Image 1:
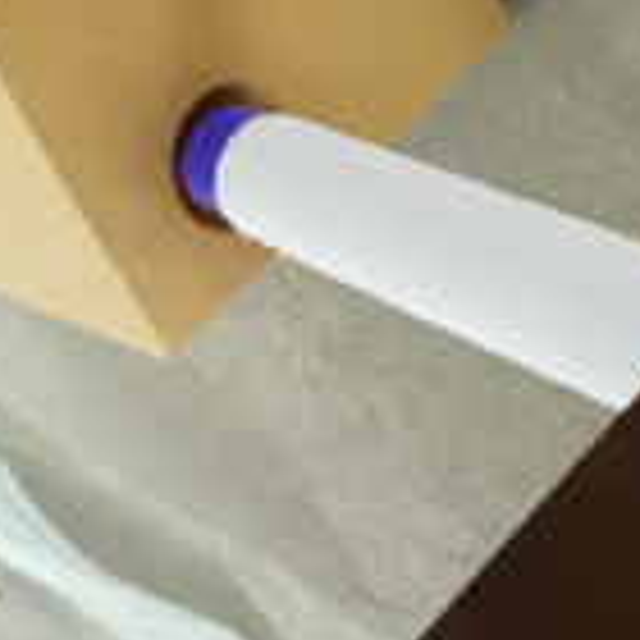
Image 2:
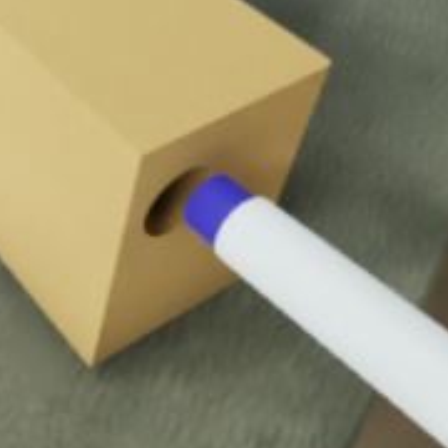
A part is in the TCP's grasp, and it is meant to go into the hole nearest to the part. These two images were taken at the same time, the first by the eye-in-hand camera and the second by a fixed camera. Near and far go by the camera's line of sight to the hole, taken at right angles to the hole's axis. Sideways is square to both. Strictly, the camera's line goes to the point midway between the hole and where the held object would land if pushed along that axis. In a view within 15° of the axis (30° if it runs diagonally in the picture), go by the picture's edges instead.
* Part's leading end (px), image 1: (226, 157)
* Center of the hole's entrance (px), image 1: (233, 157)
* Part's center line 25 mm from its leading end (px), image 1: (365, 215)
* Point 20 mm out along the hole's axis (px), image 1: (353, 184)
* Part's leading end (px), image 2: (206, 199)
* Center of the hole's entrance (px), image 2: (179, 201)
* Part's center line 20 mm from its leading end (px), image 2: (299, 273)
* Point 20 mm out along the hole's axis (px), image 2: (265, 282)
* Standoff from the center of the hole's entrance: 3.5 mm
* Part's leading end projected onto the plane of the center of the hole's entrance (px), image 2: (192, 186)
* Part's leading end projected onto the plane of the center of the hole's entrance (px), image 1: (207, 153)

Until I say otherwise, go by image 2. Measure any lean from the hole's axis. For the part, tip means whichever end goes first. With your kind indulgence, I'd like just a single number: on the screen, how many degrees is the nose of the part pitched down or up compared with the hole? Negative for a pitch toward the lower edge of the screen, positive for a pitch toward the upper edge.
-3.5°

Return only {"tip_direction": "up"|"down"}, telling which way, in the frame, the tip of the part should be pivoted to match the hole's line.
{"tip_direction": "up"}

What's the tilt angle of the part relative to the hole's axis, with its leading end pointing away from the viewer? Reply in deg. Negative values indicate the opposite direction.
5.7

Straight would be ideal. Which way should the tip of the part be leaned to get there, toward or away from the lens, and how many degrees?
Toward the lens, 5.7°

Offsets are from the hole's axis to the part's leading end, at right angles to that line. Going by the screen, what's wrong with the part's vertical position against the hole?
It's high
